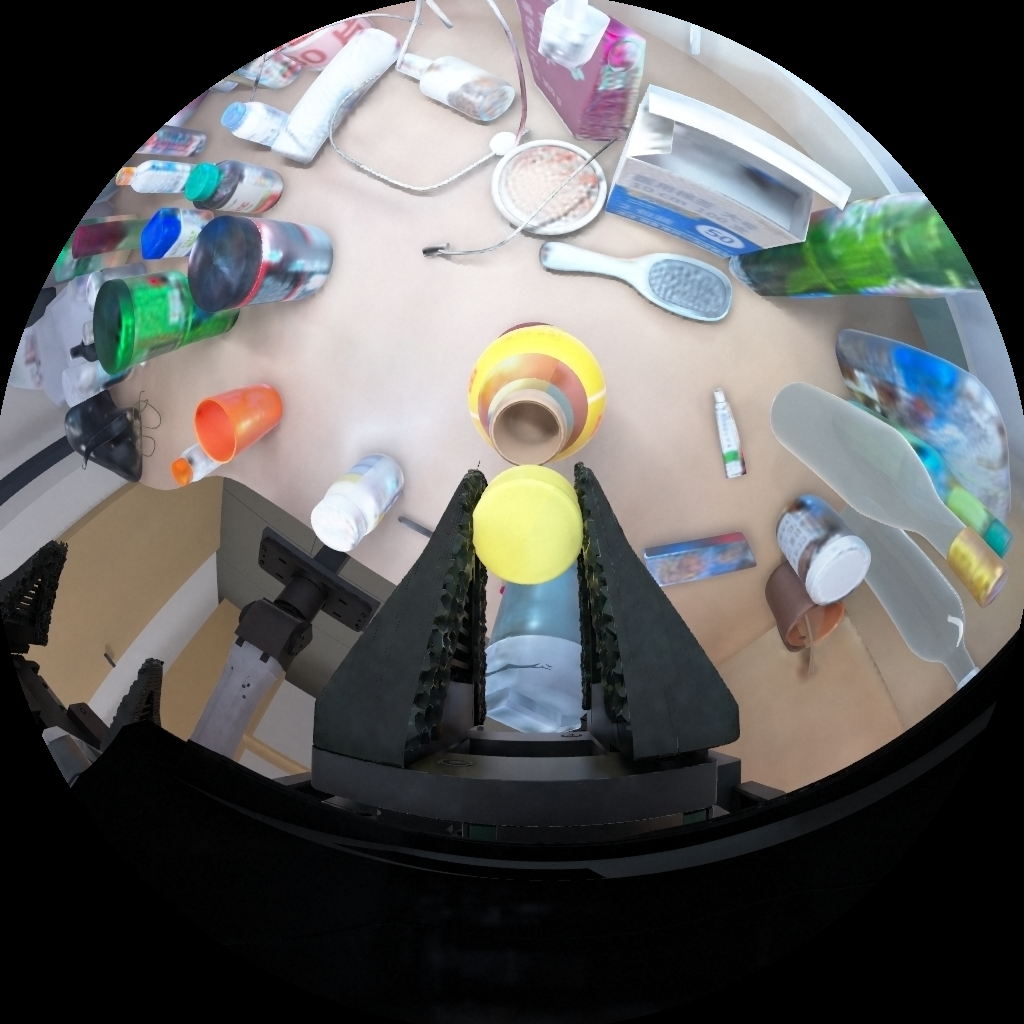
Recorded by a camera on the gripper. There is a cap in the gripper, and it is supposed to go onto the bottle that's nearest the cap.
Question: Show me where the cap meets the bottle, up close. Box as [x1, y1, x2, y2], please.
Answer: [370, 330, 650, 610]
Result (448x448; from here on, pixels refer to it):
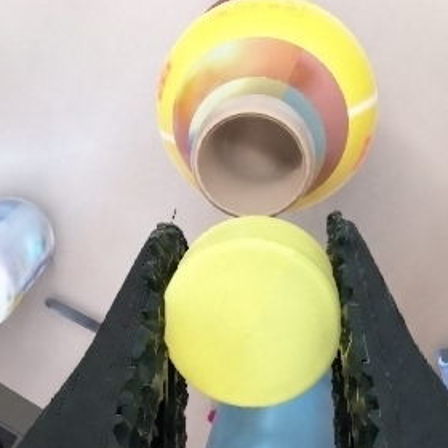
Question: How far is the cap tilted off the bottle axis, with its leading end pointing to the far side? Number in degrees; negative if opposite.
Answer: +12
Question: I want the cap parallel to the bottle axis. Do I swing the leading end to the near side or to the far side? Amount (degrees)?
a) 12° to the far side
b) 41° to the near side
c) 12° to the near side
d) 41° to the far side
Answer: c
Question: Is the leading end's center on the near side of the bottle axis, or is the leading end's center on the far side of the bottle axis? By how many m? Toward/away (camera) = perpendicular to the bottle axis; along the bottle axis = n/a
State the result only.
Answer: Far side, 0.0162 m
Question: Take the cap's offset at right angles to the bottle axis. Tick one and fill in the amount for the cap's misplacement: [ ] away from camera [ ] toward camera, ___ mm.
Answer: Away from camera, 16.2 mm
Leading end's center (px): (256, 295)
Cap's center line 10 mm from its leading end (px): (252, 314)
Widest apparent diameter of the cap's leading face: 163 px
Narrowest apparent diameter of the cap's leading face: 153 px
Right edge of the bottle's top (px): (309, 177)
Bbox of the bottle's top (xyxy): [192, 108, 310, 220]
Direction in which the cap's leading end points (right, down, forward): [0.11, -0.32, 0.94]
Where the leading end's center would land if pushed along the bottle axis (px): (264, 239)
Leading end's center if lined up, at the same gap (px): (239, 211)
